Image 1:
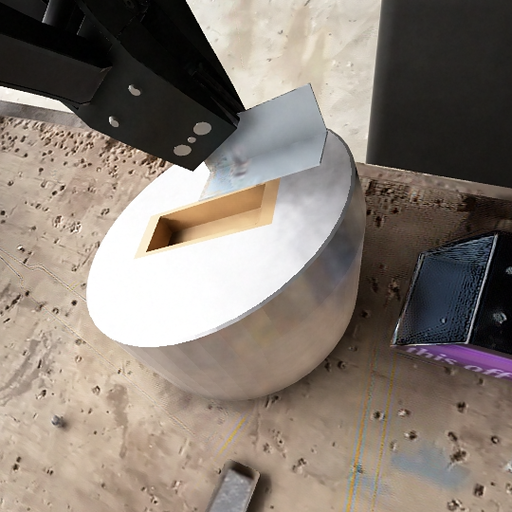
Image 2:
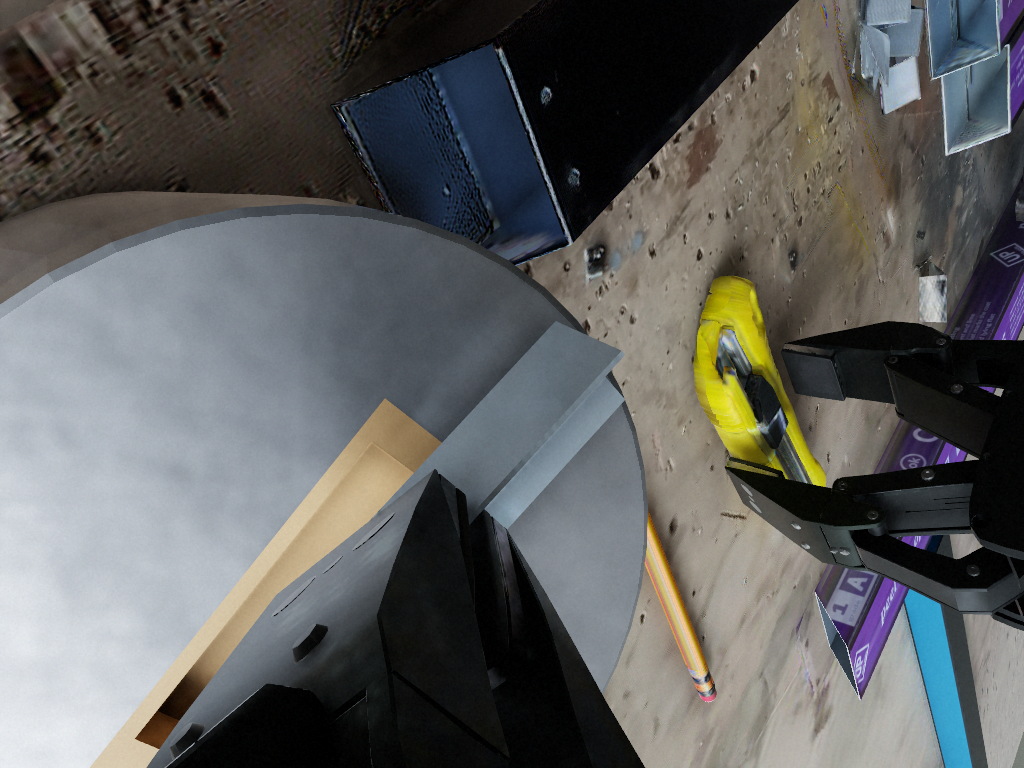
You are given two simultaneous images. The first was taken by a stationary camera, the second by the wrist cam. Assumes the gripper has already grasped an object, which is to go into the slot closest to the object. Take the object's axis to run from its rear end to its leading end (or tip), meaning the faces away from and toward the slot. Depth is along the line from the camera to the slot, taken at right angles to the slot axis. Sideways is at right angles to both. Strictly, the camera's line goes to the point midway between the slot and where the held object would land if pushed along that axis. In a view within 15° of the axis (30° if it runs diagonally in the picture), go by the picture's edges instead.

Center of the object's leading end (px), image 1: (259, 169)
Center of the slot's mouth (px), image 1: (203, 219)
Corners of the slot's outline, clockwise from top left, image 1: (159, 216), (265, 183), (257, 222), (145, 252)
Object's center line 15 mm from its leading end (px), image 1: (239, 131)
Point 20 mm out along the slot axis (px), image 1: (176, 179)
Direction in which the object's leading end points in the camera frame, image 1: [0.49, 0.54, 0.68]
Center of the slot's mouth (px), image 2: (315, 620)
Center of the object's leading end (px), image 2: (477, 483)
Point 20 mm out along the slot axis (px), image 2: (356, 695)
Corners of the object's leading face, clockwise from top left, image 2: (555, 321), (622, 398), (401, 641), (315, 578)
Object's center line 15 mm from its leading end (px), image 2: (524, 527)
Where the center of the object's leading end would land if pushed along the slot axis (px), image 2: (441, 453)
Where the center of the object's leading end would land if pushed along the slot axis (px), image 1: (273, 197)
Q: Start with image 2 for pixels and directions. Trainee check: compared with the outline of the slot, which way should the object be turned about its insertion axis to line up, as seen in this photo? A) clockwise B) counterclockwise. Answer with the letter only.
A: B
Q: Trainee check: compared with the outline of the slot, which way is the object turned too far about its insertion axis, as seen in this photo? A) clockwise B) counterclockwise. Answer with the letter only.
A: A
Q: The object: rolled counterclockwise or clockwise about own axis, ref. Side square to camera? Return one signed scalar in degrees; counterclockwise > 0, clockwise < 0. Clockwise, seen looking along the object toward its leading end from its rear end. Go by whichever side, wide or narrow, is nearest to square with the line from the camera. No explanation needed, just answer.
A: +1
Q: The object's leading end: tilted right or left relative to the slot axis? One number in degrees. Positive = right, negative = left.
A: +2
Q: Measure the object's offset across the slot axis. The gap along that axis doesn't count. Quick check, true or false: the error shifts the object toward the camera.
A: True
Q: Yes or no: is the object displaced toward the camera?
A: Yes
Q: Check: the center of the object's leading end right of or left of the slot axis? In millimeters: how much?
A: Right, 30 mm
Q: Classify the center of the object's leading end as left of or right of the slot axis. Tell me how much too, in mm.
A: Right, 30 mm
